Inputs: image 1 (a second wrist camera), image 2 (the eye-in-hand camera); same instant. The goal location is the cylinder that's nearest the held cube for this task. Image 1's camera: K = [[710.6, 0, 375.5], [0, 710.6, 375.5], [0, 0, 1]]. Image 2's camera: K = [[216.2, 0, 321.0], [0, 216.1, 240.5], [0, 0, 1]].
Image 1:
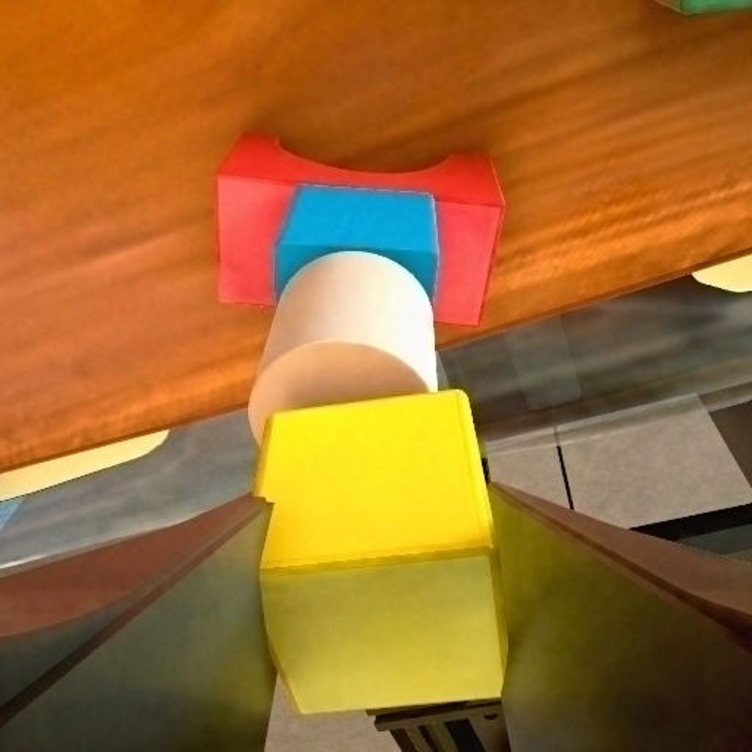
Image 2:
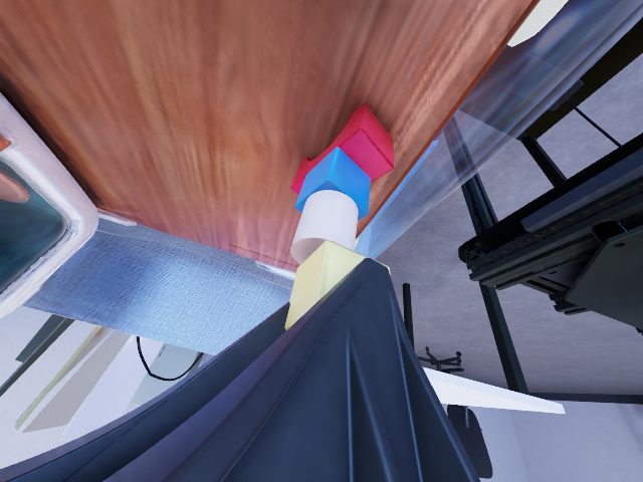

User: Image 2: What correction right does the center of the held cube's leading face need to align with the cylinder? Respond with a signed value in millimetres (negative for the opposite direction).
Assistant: -9.4
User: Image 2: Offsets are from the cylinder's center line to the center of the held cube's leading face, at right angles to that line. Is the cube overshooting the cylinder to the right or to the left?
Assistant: right
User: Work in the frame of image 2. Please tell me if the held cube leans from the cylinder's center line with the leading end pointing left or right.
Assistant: Left
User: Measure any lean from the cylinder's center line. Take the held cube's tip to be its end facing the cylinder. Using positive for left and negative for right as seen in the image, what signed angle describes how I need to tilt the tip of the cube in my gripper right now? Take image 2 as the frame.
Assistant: -3°
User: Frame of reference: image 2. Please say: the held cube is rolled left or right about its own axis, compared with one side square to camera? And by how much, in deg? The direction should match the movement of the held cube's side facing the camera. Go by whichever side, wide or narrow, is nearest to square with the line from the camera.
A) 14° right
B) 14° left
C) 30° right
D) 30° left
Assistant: C
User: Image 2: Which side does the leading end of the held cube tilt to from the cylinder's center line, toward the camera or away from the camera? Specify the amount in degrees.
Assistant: 0°
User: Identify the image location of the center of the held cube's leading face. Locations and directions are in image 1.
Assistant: (380, 476)
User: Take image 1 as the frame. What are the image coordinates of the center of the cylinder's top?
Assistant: (343, 422)
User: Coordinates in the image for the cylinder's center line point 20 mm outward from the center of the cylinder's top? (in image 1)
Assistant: (332, 520)
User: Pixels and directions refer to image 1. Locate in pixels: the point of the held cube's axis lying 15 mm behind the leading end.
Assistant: (381, 555)
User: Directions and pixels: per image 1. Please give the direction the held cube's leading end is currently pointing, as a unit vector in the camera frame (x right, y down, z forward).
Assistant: [0.00, -0.59, 0.80]
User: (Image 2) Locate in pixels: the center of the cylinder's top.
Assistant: (321, 257)
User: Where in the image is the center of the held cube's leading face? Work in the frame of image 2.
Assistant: (340, 267)
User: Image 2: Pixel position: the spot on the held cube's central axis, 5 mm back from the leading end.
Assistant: (340, 277)
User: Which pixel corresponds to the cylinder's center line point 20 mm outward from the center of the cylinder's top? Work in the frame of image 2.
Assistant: (311, 299)
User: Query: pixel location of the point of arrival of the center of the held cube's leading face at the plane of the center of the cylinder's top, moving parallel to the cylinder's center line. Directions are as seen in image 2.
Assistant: (341, 260)
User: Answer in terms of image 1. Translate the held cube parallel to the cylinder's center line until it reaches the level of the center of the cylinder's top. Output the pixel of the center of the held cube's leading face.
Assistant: (381, 461)
